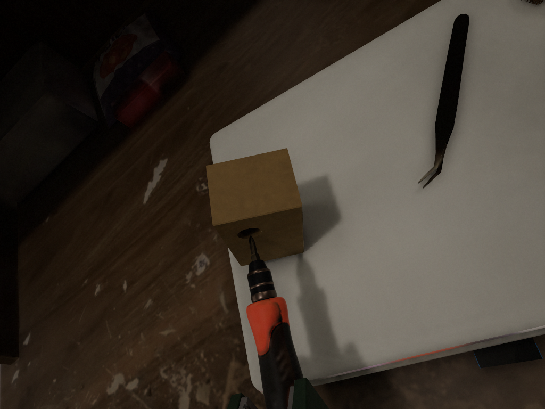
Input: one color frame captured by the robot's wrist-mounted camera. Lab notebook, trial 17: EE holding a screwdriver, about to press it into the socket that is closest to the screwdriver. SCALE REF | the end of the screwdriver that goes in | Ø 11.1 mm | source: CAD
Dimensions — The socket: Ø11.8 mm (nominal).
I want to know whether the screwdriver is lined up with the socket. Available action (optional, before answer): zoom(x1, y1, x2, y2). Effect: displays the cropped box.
zoom(190, 200, 320, 330)
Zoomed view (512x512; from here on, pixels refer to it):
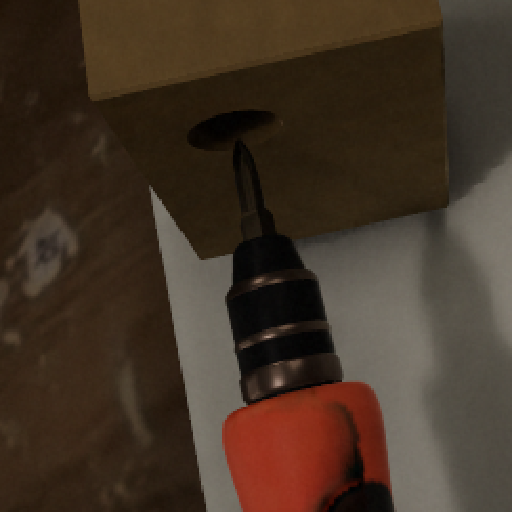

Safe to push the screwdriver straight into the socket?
No. Tilt the screwdriver's rear end 3 deg left and 5 deg toward the camera, pivoting on its leading end. Then push it straight in.
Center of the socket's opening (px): (234, 131)
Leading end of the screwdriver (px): (238, 140)
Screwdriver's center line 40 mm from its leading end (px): (314, 482)
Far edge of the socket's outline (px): (238, 149)
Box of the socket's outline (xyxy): [186, 110, 282, 151]
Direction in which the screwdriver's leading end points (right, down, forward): [-0.23, -0.89, 0.38]
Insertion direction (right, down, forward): [-0.19, -0.87, 0.46]
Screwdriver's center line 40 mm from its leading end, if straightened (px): (297, 483)
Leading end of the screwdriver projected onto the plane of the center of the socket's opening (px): (236, 130)
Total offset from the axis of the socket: 0.4 mm
